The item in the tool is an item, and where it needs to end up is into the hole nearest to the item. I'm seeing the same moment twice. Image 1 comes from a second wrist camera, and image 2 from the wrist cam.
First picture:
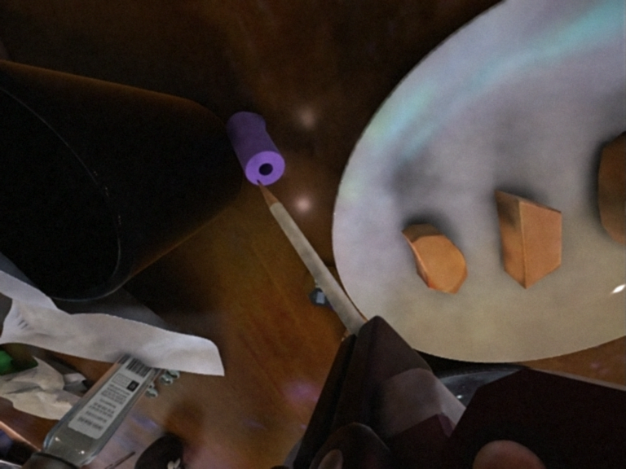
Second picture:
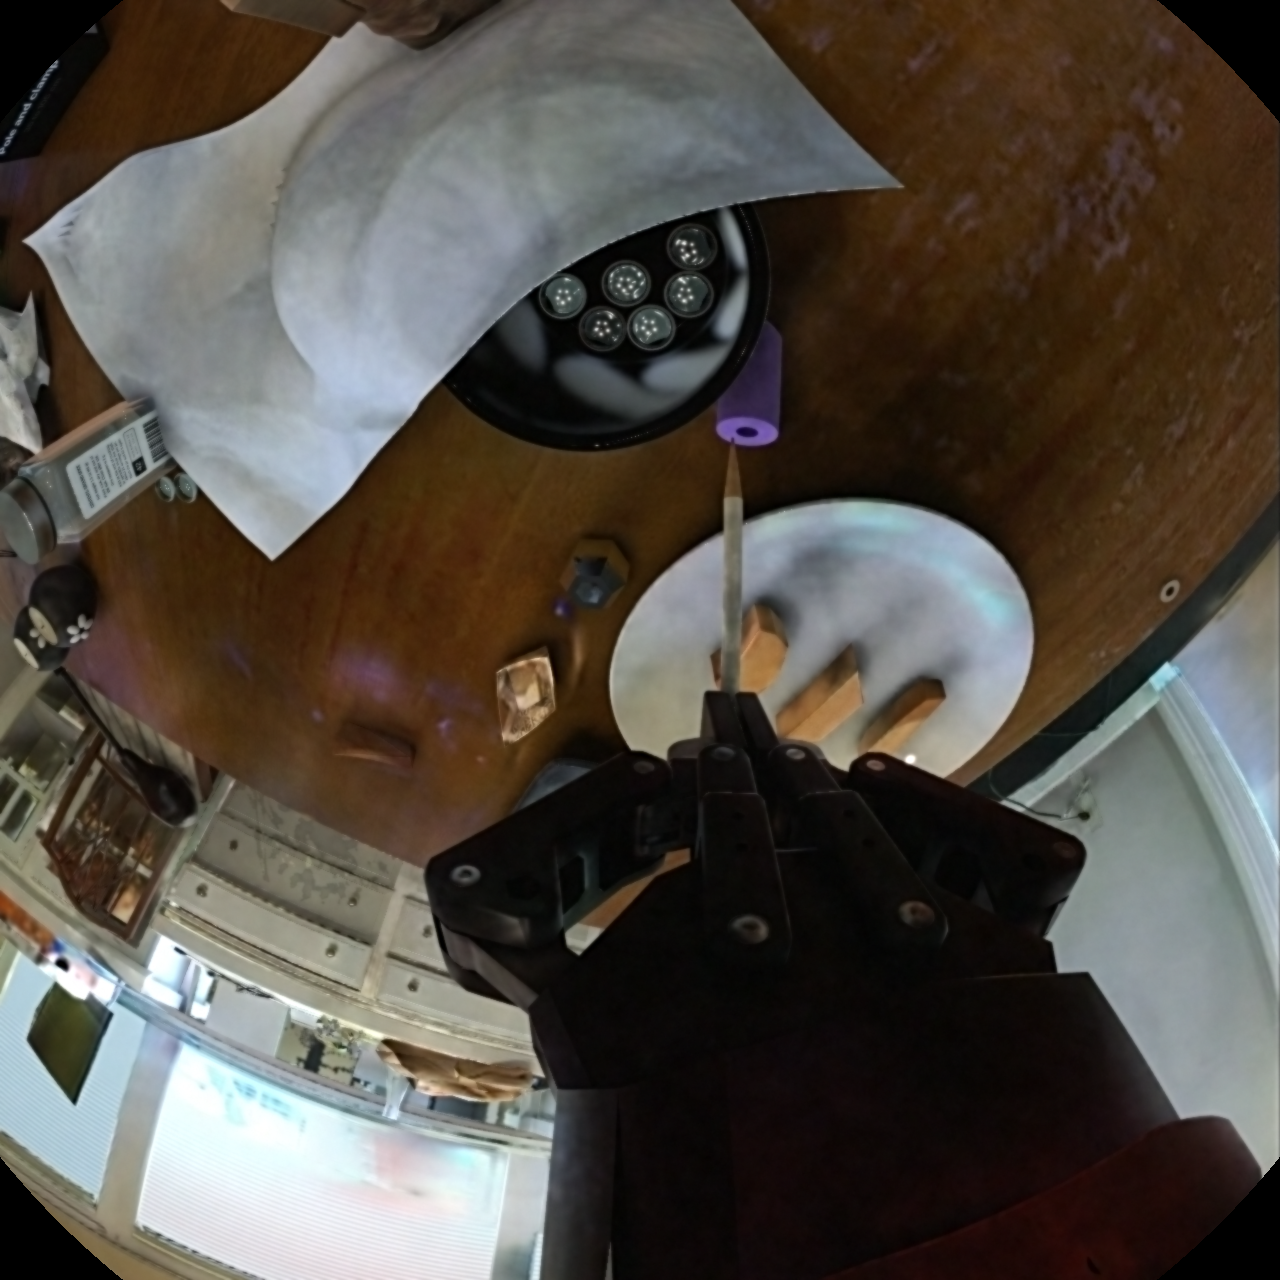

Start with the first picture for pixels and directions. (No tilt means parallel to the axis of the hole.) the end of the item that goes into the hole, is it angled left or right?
left
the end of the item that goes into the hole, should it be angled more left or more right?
right
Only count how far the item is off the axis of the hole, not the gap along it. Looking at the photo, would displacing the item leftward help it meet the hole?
No
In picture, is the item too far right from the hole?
No
